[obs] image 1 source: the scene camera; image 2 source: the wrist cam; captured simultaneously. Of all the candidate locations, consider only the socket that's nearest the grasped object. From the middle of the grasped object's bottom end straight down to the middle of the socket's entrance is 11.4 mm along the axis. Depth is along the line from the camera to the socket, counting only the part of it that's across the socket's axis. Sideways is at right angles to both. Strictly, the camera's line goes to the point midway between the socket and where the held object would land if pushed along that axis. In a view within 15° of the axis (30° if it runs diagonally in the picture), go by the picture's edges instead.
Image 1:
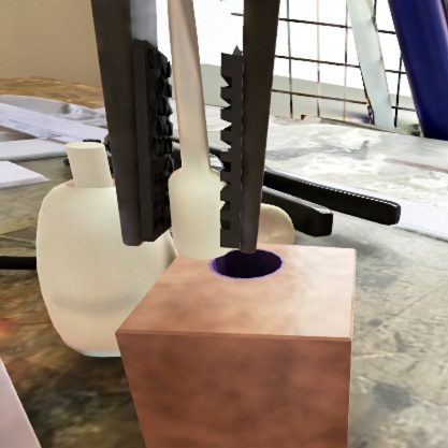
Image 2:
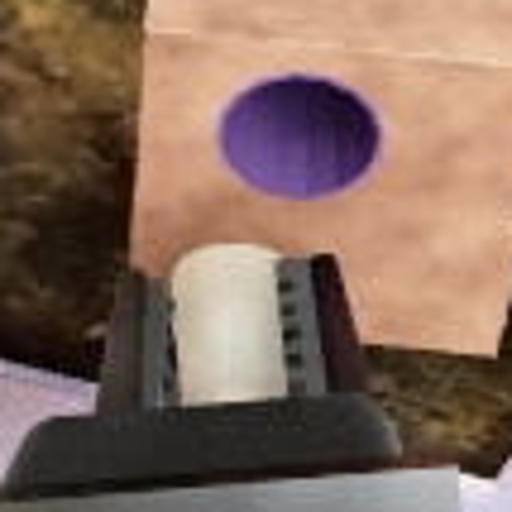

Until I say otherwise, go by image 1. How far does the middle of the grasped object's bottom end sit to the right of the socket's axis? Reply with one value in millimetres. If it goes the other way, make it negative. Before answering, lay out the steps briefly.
Leading end at (204, 241), socket at (247, 262)
Gap along the axis ≈ 11.4 mm
Pushed straight in, it lands at (209, 280)
Its miss has a component of 39.7 px to the left
Scale that way ≈ 3.84 px/mm
Offset = 39.7 / 3.84 = 10.3 mm
=> -10.3

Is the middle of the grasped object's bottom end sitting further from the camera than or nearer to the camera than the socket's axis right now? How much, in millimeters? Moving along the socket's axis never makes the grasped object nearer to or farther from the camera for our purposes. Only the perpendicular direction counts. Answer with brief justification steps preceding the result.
Image 1: leading end at (204, 241), socket at (247, 262)
Image 2: leading end at (230, 272), socket at (300, 138)
Let g be the gap along the axis, d the offset away from image 1's camera, and s the offset to the right in image 1
s ≈ -10.3 mm
In image 1 it looks 5.9 mm out along the axis: 0.9 g + 0.44 d + 0.02 s = 5.9
In image 2 it looks 15.9 mm out along the axis: 0.68 g - 0.72 d - 0.12 s = 15.9
Solving: g = 11.5 mm, d = -9.5 mm
=> Nearer, 9.5 mm

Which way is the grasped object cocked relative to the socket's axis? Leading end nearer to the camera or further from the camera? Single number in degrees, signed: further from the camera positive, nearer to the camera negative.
15
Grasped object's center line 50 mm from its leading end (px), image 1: (183, 21)
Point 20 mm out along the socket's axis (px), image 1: (241, 195)
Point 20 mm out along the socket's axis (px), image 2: (301, 266)
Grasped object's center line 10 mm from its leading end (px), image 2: (234, 355)
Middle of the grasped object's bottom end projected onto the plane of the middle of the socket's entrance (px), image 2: (234, 202)
